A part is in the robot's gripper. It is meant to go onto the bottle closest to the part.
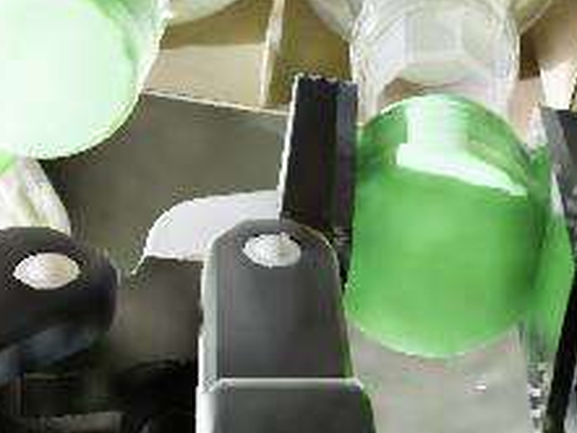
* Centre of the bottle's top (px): x=437, y=115
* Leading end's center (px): x=434, y=188
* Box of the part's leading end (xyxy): [332, 93, 534, 280]
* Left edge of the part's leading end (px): x=332, y=194
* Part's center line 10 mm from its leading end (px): x=437, y=227
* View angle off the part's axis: 26°
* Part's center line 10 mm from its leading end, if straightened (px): x=435, y=234
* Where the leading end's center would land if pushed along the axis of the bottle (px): x=432, y=130
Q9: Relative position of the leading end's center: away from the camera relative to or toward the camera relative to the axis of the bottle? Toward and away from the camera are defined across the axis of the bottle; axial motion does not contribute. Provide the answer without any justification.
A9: Away
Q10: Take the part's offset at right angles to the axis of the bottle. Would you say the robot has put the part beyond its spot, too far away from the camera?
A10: Yes
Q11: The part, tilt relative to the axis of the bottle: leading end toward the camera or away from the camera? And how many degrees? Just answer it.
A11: 5° away
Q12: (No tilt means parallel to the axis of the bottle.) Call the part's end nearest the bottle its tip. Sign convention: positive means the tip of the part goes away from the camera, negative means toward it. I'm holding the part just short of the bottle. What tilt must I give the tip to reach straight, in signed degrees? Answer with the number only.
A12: -5
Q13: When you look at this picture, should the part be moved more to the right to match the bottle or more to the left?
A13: right
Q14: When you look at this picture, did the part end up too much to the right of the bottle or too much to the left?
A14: left
